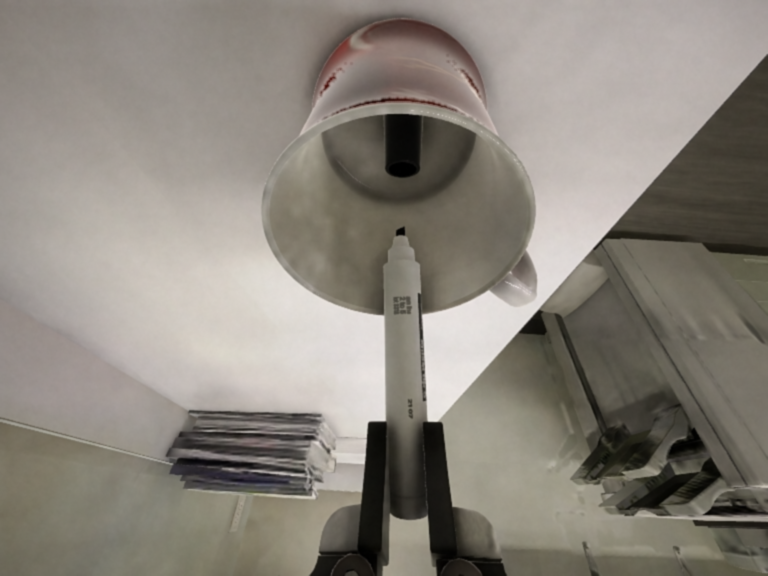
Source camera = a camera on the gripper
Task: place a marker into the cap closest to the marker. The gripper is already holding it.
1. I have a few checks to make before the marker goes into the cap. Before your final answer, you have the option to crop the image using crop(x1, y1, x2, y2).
crop(300, 110, 500, 310)
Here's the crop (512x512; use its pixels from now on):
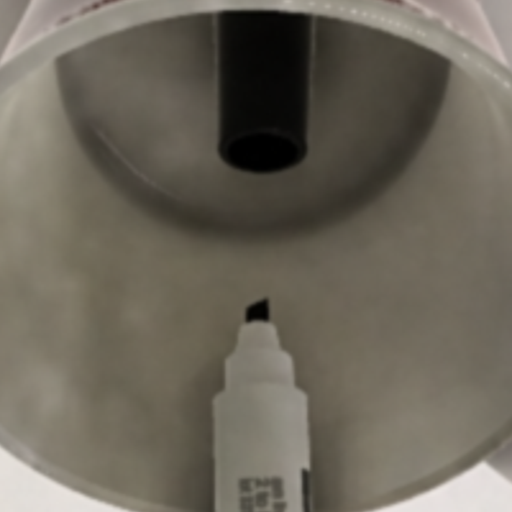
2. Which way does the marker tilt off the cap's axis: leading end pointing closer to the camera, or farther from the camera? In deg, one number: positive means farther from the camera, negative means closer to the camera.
9
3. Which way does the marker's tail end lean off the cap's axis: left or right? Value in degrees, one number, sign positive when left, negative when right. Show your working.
Leading end at (259, 300)
30 mm back along its center line: (264, 455)
If it were straight, that would be at (254, 460)
The difference has a component of 9.4 px right
At about 5.61 px/mm, that's 9.4 / 5.61 = 1.7 mm
Its tail end leans asin(1.7 / 30) = 3° that way, so its leading end points left
Answer: -3
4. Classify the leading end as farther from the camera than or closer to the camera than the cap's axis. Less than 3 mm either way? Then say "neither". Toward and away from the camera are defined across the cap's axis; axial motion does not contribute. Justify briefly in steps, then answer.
Leading end at (259, 300), cap at (262, 152)
Gap along the axis ≈ 27.1 mm
Pushed straight in, it lands at (263, 162)
Its miss has a component of 10.7 px farther from the camera
Scale that way ≈ 2.74 px/mm
Offset = 10.7 / 2.74 = 3.9 mm
Answer: Farther
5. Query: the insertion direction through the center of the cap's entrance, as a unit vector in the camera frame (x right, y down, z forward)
[0.03, -0.99, 0.12]
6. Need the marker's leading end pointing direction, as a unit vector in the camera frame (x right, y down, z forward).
[-0.01, -0.96, 0.27]
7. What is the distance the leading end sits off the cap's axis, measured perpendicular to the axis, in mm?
3.9 mm
